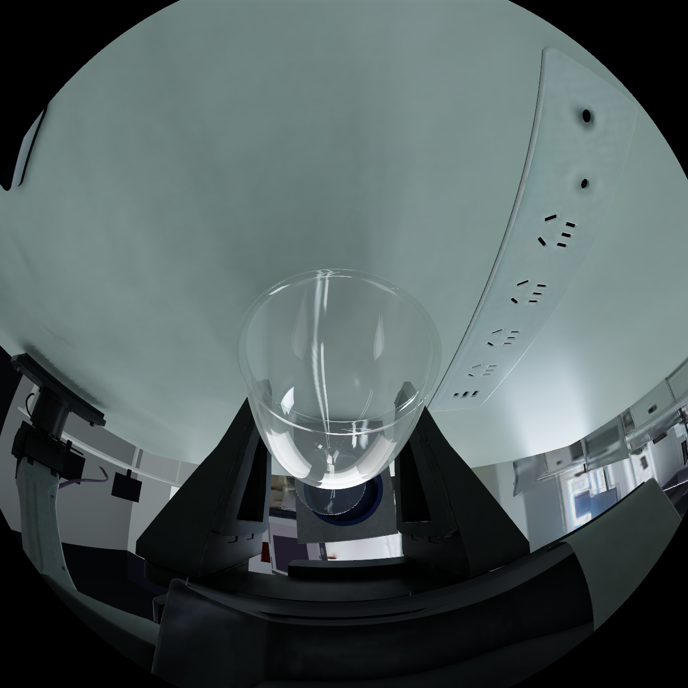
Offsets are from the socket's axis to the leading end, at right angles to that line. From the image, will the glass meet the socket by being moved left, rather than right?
No

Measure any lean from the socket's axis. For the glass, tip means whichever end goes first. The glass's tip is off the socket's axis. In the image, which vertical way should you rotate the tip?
Up

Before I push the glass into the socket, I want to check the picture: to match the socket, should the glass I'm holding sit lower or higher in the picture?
lower

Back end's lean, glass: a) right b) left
b

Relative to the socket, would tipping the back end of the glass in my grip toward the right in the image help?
Yes

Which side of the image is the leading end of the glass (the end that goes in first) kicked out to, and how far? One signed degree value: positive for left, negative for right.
-6°
